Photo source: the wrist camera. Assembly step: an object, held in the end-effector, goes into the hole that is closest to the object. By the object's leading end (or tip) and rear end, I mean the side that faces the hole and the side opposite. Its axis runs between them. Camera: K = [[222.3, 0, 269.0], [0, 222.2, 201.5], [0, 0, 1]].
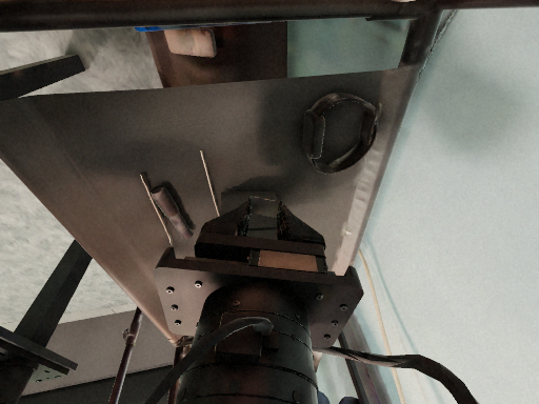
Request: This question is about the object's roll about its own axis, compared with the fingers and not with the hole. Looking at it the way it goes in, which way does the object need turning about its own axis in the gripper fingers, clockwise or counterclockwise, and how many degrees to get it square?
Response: 7° counterclockwise
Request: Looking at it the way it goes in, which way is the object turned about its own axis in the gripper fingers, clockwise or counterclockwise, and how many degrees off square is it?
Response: 7° clockwise
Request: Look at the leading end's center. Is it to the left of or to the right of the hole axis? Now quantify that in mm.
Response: 0 mm
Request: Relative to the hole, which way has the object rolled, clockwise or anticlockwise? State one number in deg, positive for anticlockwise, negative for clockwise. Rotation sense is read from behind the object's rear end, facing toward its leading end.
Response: -19
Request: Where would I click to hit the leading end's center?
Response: (263, 215)
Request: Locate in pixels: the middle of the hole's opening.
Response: (262, 229)
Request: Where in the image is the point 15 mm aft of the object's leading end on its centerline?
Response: (265, 203)
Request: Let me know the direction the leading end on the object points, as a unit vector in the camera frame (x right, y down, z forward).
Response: [-0.11, 0.78, 0.62]
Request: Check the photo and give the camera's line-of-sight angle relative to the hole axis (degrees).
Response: 44
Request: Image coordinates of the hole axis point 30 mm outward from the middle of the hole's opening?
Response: (265, 206)
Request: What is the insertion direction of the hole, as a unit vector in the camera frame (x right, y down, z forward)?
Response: [-0.11, 0.78, 0.62]
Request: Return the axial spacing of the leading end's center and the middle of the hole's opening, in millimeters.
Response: 19
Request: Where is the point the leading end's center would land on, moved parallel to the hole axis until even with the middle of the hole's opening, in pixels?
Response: (262, 229)
